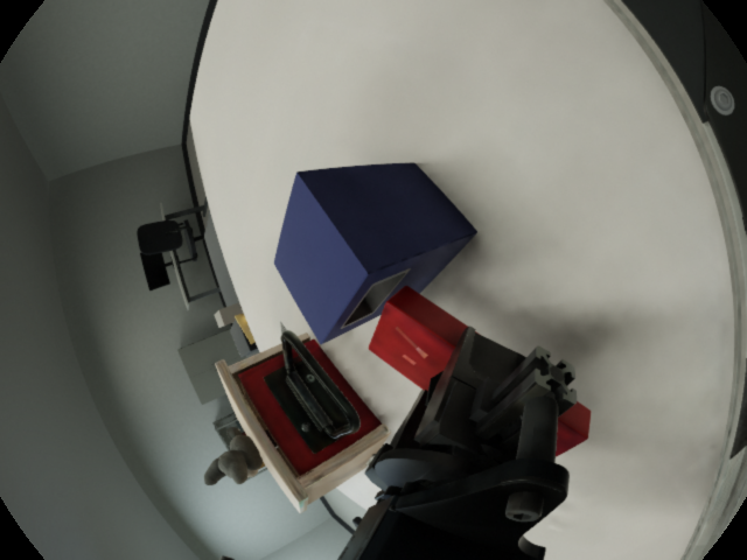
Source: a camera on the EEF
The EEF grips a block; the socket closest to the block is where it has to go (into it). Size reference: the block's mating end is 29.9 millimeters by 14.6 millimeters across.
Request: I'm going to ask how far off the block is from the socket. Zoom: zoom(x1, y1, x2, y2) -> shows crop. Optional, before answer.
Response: zoom(290, 180, 510, 400)
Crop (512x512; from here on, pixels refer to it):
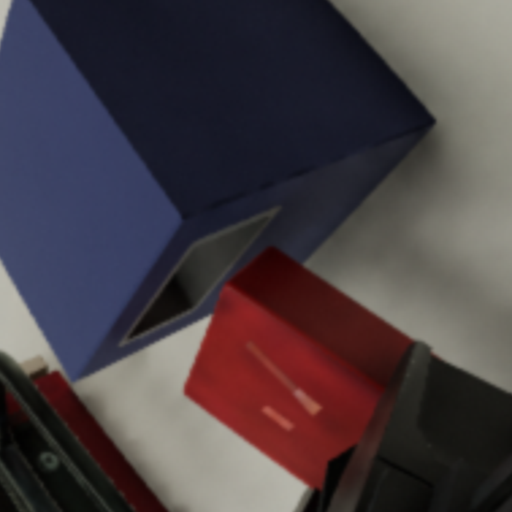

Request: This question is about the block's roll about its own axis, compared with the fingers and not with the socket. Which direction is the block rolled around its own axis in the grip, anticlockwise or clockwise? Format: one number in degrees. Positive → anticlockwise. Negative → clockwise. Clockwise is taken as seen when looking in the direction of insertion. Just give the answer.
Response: +1.9

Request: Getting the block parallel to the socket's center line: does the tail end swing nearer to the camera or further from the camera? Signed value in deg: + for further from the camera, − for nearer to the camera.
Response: +3.4

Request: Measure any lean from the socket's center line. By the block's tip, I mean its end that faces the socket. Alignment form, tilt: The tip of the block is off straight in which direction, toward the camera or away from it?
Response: The tip is off straight by 3.4° away from the camera.

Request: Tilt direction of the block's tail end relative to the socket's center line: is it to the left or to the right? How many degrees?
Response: 18.6° right

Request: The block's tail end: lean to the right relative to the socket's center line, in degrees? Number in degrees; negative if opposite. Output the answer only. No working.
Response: +18.6

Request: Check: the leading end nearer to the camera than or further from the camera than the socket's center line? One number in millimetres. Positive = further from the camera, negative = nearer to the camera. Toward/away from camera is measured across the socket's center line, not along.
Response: +2.6

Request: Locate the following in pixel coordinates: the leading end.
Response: (222, 319)

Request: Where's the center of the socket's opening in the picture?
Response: (193, 282)

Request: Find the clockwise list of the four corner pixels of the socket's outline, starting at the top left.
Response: (193, 247), (273, 213), (194, 307), (123, 342)

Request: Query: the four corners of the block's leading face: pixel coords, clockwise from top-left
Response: (223, 280), (271, 241), (220, 349), (176, 391)

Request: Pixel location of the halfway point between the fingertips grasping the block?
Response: (421, 442)

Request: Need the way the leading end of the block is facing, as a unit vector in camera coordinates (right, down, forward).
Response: [-0.78, -0.55, 0.31]

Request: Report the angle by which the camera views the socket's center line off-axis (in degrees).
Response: 76.7

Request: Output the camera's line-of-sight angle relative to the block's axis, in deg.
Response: 77.8

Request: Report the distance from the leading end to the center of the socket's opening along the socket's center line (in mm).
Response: 7.7

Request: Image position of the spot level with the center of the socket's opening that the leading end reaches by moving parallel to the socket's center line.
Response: (197, 284)
